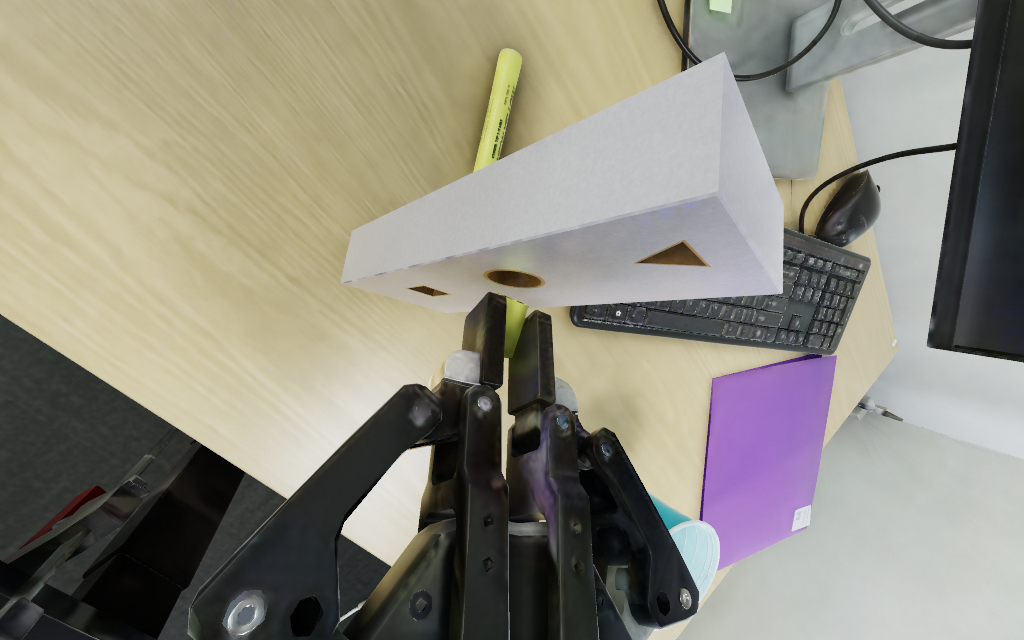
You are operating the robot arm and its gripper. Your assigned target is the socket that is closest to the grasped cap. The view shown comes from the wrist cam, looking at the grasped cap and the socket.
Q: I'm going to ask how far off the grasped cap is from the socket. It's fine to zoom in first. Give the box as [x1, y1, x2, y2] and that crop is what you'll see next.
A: [460, 260, 570, 370]
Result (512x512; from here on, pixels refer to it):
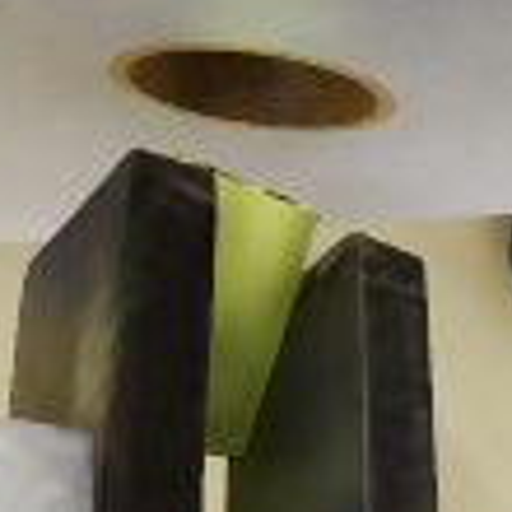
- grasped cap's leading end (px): (244, 182)
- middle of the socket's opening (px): (252, 91)
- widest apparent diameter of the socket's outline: 255 px
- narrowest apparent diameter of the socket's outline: 70 px
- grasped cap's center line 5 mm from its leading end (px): (222, 235)
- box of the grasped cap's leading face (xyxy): [165, 150, 322, 214]
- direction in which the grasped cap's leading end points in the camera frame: [0.37, -0.92, -0.10]
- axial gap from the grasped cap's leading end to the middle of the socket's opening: 7.0 mm
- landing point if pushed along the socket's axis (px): (254, 105)
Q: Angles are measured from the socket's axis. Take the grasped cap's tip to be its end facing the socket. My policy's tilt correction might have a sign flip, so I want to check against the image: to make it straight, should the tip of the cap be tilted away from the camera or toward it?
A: The tip should be tilted away from the camera.
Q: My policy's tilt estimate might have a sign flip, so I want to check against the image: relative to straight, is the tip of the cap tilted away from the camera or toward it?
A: The tip is tilted toward the camera.
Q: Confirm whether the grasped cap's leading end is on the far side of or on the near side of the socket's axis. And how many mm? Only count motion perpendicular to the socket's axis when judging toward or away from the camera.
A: 4.3 mm to the far side
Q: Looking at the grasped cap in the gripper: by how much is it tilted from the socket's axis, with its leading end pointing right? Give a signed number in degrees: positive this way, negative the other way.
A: 14
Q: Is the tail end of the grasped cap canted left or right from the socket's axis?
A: left
